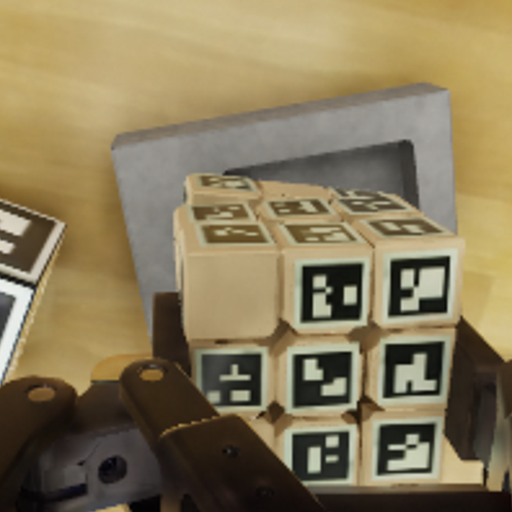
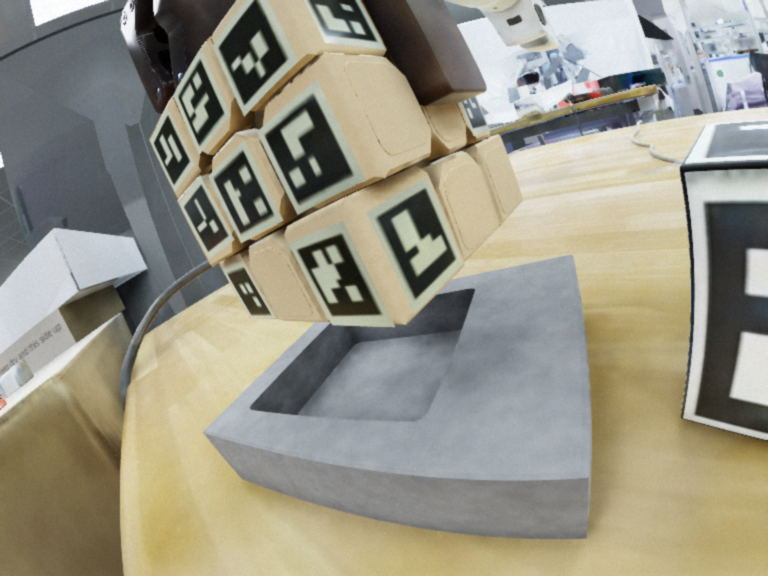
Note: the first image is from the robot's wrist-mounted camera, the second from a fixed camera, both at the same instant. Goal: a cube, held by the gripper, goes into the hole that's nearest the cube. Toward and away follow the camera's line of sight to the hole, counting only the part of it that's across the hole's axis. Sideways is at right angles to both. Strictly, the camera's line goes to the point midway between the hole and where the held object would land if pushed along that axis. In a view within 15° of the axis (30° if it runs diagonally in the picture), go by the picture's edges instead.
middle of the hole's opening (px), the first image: [328, 245]
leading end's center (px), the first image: [276, 278]
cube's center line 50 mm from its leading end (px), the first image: [311, 363]
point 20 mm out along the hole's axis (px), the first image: [342, 268]
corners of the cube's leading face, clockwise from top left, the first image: [186, 171], [393, 191], [357, 374], [166, 360]
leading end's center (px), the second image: [386, 261]
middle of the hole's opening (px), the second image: [367, 347]
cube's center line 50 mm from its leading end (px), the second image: [302, 73]
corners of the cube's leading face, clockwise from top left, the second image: [247, 322], [378, 234], [531, 200], [407, 332]
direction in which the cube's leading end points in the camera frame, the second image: [0.39, 0.87, 0.31]
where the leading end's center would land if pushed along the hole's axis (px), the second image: [423, 347]
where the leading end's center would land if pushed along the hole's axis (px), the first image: [264, 247]
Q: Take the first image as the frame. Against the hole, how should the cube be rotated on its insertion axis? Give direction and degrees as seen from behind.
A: Anticlockwise 15°
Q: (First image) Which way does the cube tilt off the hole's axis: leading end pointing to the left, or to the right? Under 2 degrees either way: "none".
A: none
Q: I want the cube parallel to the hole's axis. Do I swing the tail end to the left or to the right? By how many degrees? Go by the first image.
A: left, 1 degree
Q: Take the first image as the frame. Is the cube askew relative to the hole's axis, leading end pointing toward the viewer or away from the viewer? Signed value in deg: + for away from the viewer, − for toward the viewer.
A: 1
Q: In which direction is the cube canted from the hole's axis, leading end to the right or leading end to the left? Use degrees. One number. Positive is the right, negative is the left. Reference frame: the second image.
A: 1
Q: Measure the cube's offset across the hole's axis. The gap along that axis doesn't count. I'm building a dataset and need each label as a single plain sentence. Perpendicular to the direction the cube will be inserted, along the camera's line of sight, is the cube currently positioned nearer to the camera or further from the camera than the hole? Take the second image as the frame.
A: It is positioned nearer to the camera.
